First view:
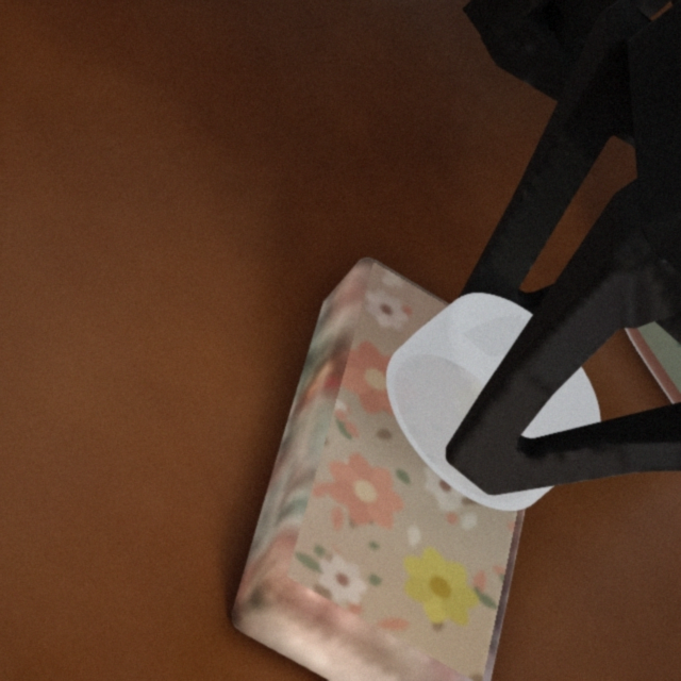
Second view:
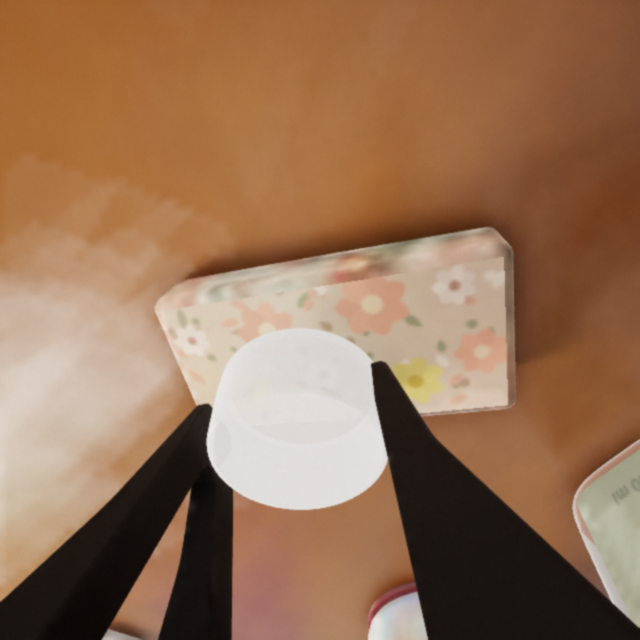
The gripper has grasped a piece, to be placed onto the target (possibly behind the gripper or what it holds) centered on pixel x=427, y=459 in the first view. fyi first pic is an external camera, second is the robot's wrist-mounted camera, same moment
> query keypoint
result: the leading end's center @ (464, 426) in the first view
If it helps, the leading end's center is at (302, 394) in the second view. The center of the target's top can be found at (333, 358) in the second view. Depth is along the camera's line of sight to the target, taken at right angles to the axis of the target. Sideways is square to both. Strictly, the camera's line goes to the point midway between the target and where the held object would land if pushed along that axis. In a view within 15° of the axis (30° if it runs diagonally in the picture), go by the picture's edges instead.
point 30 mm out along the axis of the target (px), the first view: (502, 382)
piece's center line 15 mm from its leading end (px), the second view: (299, 437)
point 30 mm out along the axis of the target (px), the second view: (320, 424)
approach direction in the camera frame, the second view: [0.14, -0.46, 0.88]
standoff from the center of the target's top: 1.93 cm
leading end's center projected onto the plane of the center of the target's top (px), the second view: (312, 356)
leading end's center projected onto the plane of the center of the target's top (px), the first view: (416, 475)
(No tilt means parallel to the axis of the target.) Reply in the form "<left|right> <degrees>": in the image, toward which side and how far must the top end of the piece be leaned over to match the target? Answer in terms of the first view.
left 3.0
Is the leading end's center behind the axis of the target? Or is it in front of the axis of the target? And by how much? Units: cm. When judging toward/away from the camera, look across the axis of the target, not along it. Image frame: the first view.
0.65 cm in front
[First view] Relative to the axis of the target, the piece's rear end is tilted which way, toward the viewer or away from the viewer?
away
